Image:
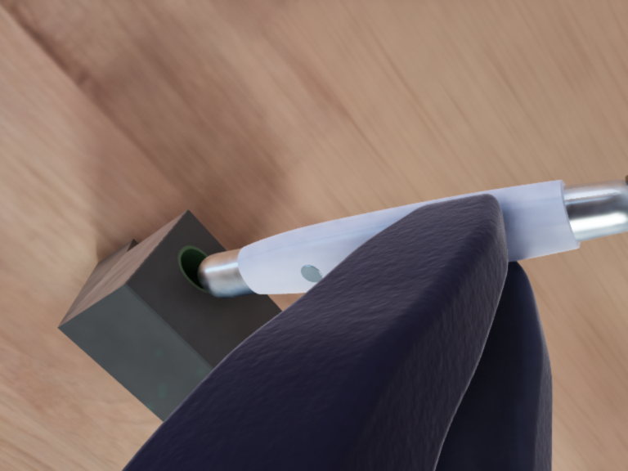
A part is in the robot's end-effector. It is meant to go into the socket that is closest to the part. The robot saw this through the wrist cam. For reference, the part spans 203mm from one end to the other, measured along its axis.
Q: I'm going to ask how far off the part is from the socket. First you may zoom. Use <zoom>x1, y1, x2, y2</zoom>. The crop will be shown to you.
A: <zoom>120, 120, 400, 400</zoom>
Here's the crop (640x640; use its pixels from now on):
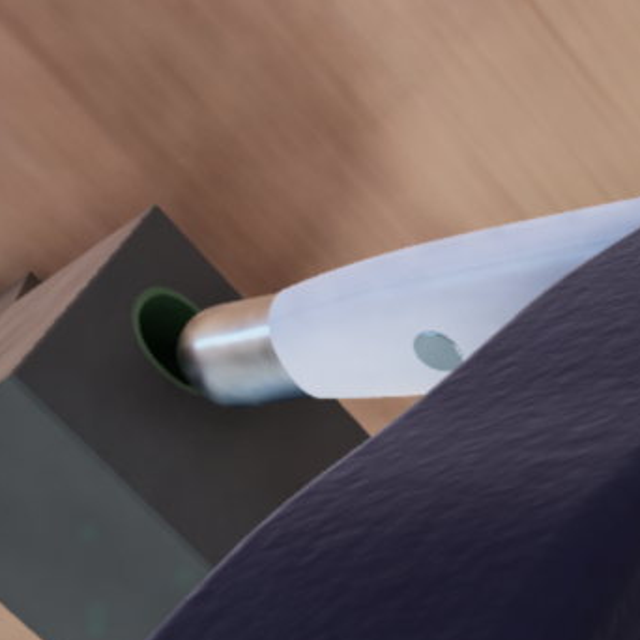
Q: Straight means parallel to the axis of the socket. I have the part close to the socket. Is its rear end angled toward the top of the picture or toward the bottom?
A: Bottom
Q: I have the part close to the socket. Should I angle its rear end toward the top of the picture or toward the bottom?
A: Top
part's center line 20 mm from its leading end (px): (322, 338)
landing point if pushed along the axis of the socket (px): (150, 387)
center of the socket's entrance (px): (181, 342)
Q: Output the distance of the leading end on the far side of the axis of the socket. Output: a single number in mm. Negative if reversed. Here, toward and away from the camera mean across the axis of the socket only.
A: -9
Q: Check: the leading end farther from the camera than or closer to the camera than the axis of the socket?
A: closer
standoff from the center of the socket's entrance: 8 mm
